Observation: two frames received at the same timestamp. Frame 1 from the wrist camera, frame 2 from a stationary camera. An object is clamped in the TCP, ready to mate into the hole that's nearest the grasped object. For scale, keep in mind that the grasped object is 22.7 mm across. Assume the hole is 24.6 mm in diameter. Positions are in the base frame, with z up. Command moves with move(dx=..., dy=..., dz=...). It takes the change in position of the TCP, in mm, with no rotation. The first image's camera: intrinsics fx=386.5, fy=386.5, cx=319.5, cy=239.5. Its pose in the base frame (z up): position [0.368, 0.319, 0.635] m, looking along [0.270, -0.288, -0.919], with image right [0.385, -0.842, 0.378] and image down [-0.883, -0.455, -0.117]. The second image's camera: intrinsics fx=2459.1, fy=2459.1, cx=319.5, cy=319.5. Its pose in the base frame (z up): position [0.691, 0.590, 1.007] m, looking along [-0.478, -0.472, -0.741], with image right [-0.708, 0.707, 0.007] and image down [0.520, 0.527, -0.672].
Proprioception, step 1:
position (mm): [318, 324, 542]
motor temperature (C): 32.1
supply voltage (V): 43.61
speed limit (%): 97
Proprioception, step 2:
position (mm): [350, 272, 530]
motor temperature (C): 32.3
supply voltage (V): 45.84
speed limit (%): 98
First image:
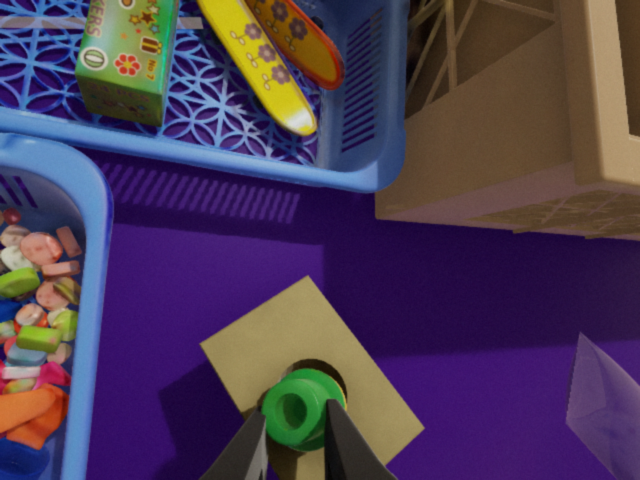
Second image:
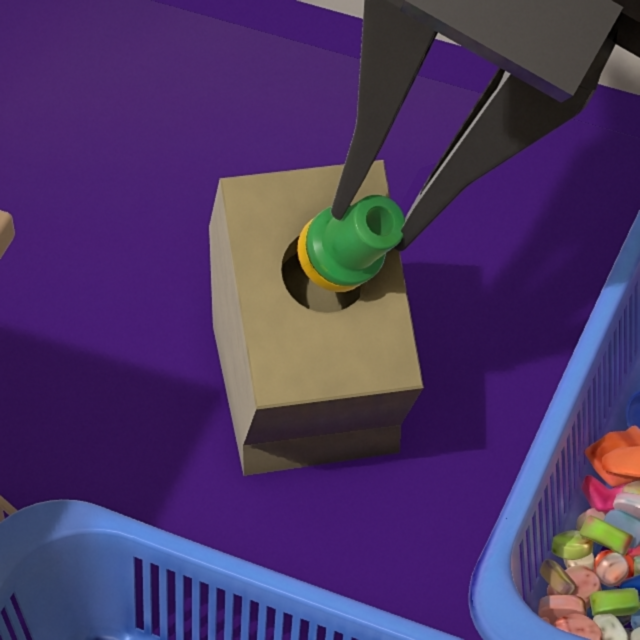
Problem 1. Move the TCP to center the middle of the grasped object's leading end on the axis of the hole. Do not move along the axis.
move(dx=4, dy=1, dz=-1)
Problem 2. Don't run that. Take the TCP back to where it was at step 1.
move(dx=-32, dy=52, dz=12)
